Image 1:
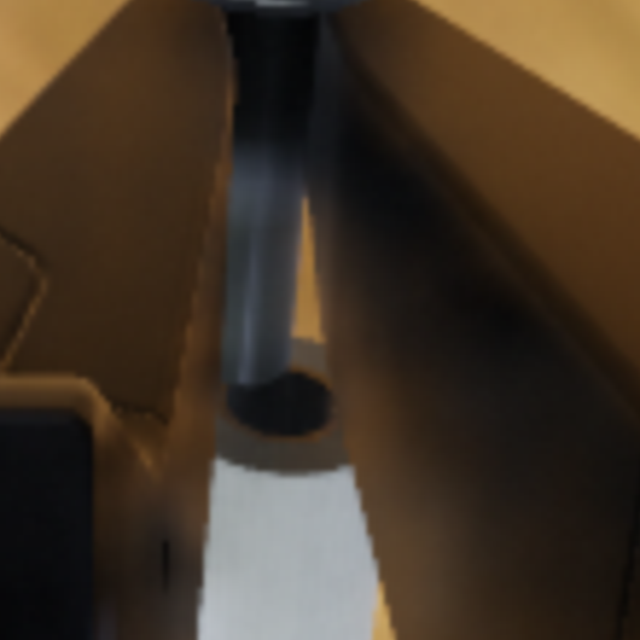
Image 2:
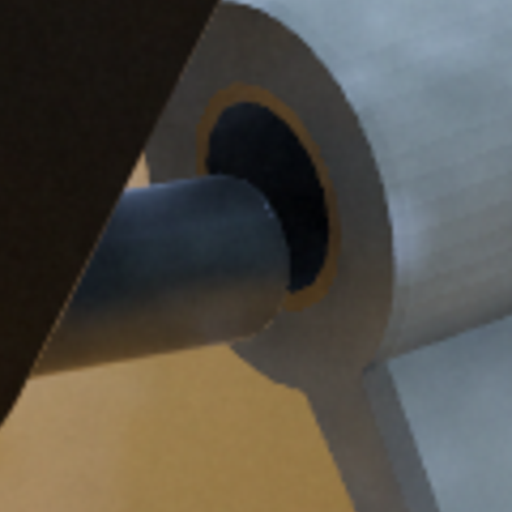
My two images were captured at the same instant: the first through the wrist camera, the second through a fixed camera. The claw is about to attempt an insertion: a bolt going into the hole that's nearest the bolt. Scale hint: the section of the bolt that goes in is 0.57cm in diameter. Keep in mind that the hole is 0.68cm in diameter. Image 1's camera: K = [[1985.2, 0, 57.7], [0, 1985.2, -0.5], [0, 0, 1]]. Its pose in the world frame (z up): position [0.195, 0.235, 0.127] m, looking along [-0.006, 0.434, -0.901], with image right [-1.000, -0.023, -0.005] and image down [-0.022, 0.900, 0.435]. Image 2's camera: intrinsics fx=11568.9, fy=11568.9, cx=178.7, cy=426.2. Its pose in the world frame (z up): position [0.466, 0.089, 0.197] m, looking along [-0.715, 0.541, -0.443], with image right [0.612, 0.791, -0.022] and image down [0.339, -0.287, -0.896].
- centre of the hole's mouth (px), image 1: (280, 401)
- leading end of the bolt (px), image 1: (244, 355)
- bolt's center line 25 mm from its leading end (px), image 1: (267, 25)
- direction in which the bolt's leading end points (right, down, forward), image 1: [0.00, 0.82, 0.58]
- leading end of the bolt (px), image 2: (240, 255)
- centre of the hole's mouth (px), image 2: (267, 197)
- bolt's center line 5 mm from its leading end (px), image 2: (128, 275)
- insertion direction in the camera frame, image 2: [0.79, -0.29, 0.54]
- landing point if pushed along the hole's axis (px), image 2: (310, 231)
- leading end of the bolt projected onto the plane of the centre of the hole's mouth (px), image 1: (241, 396)
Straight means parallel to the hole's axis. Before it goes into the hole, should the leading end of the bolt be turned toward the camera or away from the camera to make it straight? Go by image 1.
toward
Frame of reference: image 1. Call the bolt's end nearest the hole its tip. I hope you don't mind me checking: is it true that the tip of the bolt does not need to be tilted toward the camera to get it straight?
No
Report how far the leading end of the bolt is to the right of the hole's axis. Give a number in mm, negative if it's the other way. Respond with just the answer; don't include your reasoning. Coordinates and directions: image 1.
-2
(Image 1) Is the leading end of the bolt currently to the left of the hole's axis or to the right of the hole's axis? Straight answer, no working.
left
